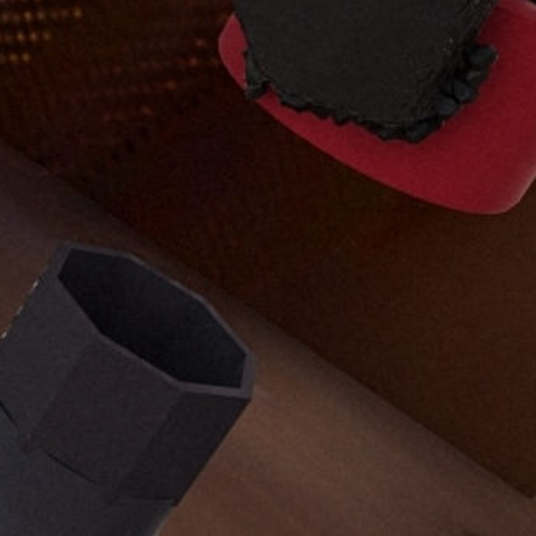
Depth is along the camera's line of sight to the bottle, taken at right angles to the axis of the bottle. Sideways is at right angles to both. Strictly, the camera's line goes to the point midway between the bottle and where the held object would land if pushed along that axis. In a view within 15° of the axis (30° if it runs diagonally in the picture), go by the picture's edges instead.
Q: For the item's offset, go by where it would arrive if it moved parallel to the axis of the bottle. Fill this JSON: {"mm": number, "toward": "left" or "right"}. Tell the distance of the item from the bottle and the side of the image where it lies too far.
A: {"mm": 6.7, "toward": "right"}
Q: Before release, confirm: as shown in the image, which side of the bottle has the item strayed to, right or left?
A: Right
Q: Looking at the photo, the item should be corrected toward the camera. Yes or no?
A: No
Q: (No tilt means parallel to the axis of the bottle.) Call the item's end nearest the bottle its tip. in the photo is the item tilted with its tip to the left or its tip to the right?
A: right
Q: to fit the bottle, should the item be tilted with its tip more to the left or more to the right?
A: left
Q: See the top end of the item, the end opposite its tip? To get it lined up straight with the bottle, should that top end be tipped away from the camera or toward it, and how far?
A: Away from the camera, 4 degrees.
